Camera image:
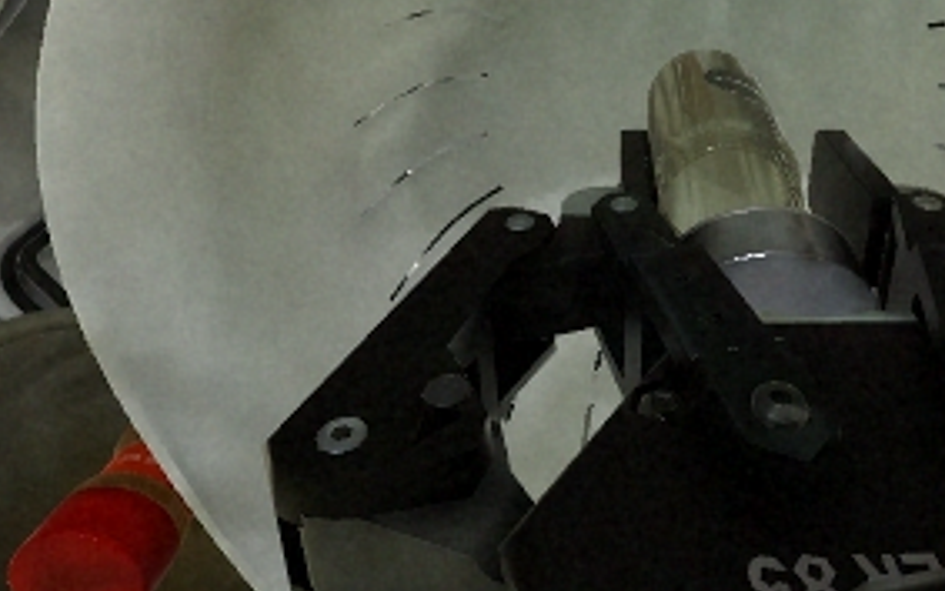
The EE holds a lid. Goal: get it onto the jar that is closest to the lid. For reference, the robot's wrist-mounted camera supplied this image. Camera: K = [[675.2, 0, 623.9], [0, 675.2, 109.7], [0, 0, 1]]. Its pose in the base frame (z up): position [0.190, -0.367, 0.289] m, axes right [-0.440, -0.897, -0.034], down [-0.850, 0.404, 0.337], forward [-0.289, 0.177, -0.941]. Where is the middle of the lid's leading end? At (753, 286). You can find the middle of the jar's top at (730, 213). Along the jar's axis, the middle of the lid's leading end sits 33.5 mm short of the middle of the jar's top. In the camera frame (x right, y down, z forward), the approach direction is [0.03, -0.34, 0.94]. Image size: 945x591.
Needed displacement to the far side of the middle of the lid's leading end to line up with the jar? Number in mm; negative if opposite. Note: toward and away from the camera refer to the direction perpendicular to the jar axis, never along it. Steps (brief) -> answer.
Leading end at (753, 286), jar at (730, 213)
Gap along the axis ≈ 33.5 mm
Pushed straight on, it lands at (734, 211)
Its miss has a component of 0.7 px to the near side
Scale that way ≈ 3.41 px/mm
Offset = 0.7 / 3.41 = 0.2 mm
Final answer: 0.2
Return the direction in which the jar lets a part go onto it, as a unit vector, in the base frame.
[0.00, 0.00, -1.00]
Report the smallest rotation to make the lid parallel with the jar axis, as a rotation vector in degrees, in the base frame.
[1, 12, 0]
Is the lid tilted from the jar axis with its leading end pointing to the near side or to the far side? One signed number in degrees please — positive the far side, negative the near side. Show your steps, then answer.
If it were straight, the lid would be seen about 35° from end-on
It's seen about 47° from end-on
Its tail end leans 47 - 35 = 12° to the far side, so its leading end points to the near side
Final answer: -12
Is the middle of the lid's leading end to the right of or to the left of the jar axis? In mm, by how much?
1.2 mm right
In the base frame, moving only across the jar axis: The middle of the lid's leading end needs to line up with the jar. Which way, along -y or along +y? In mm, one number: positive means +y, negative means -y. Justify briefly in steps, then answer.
Move right ≈ -1.2 mm, along [-0.19, -0.98, 0.00]
Move to the far side ≈ 0.2 mm, along [-0.98, 0.19, 0.00]
y: -1.2 × -0.98 + 0.2 × 0.19 = 1.2 mm
Final answer: 1.2
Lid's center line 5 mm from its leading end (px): (758, 304)
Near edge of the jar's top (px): (713, 146)
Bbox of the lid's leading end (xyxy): [648, 204, 858, 356]
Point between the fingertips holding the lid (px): (727, 163)
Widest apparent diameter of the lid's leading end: 211 px
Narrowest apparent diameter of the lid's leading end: 149 px
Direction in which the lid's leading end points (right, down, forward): [-0.04, -0.52, 0.86]
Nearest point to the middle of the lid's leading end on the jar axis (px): (747, 288)
